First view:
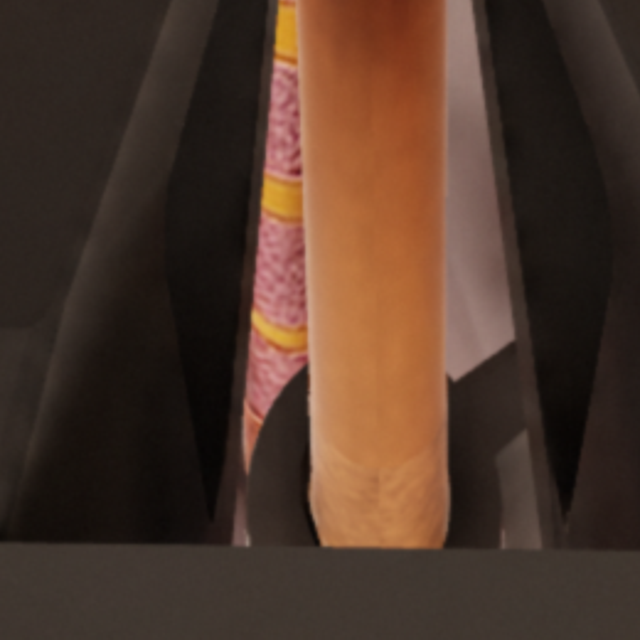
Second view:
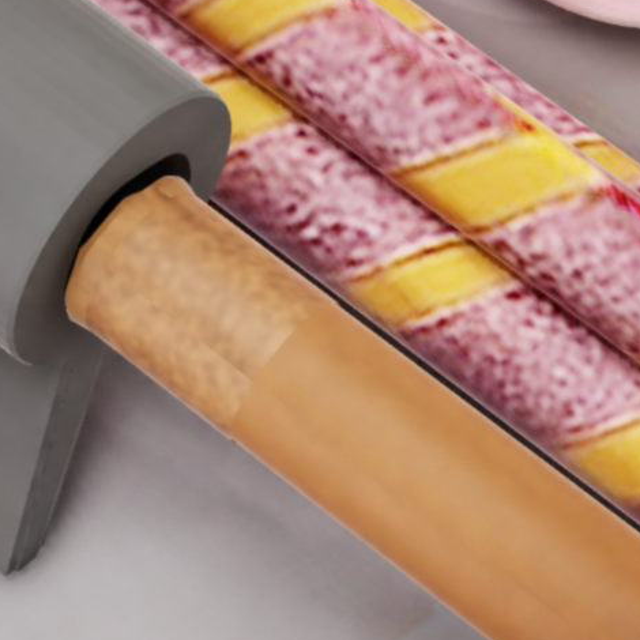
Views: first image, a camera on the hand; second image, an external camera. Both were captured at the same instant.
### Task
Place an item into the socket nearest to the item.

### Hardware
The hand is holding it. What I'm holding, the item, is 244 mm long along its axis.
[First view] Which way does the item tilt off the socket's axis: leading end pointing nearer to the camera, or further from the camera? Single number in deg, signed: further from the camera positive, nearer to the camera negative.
1
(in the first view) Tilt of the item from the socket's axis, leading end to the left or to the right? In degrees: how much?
0°
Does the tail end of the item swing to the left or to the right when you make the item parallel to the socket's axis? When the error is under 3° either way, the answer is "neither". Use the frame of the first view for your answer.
neither
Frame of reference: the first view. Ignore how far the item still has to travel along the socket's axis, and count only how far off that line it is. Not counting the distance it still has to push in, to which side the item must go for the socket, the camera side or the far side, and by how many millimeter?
To the far side, 2.1 mm.
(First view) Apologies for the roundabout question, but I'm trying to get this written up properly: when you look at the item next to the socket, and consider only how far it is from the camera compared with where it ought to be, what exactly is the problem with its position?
It's too close to the camera
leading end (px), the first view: (379, 504)
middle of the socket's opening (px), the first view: (373, 487)
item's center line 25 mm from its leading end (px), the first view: (377, 366)
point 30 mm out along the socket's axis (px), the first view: (371, 319)
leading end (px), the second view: (118, 244)
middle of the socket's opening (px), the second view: (126, 234)
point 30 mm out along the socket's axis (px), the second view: (346, 402)
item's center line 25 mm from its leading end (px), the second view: (302, 385)
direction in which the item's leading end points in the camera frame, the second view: [-0.78, -0.60, 0.17]
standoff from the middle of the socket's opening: 0.6 mm
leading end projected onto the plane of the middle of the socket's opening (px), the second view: (114, 241)
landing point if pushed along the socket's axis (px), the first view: (379, 508)
